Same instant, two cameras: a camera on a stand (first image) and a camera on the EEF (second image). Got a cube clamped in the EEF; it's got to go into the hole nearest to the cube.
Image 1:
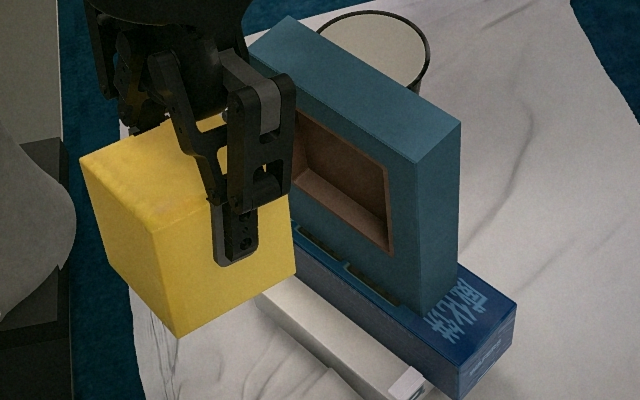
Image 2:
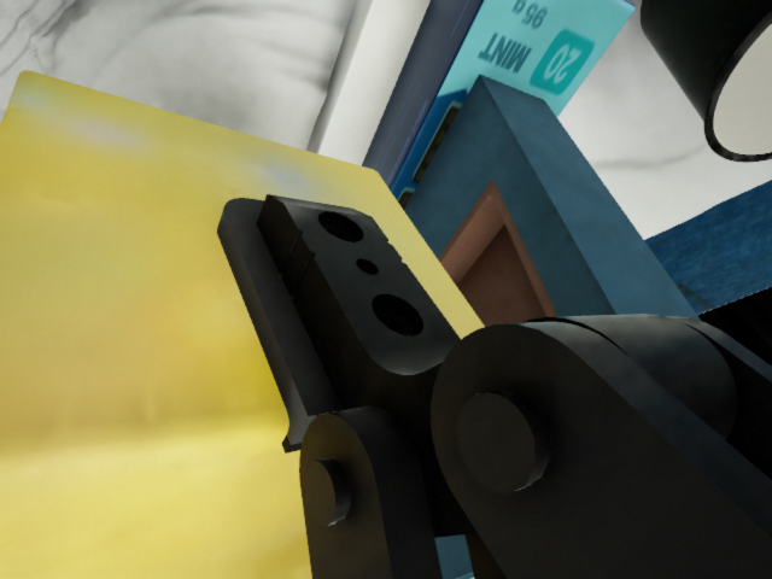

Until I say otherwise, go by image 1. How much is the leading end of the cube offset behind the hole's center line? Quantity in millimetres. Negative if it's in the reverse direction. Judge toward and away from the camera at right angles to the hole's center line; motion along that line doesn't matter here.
-7.5
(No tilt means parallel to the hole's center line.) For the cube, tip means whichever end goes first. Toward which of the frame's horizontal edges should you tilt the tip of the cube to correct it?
Toward the top edge
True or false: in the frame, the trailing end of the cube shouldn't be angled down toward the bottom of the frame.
False
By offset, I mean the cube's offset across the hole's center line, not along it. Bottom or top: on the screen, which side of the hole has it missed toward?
top
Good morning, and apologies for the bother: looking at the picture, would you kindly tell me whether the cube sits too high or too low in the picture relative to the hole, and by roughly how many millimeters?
Too high, by 23.6 mm
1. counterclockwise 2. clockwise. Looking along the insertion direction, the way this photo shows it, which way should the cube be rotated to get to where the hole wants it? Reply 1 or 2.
2
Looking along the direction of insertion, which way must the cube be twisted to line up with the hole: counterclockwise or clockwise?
clockwise
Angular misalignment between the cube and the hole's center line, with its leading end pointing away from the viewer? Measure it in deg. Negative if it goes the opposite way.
+5
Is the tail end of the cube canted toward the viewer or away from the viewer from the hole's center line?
toward
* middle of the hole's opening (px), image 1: (333, 175)
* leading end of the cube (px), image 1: (251, 187)
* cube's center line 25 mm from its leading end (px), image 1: (209, 208)
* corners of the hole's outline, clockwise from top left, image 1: (273, 93), (382, 168), (390, 253), (292, 181)
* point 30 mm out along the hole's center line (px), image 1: (293, 211)
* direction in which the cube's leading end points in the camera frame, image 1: [0.79, -0.43, 0.44]
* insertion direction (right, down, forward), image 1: [0.69, -0.63, 0.36]
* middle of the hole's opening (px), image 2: (460, 352)
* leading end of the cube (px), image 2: (367, 367)
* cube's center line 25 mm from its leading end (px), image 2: (269, 369)
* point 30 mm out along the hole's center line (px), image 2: (376, 342)
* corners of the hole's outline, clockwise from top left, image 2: (490, 191), (587, 409), (430, 510), (396, 324)
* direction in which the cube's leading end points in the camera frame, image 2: [0.82, 0.09, 0.57]
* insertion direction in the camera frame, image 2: [0.91, 0.15, 0.38]
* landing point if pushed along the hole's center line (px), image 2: (504, 380)
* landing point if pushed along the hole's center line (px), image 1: (307, 138)
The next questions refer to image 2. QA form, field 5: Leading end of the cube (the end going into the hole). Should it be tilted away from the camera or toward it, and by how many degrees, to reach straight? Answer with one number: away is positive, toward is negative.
-12°
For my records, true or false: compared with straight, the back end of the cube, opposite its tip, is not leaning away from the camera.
True
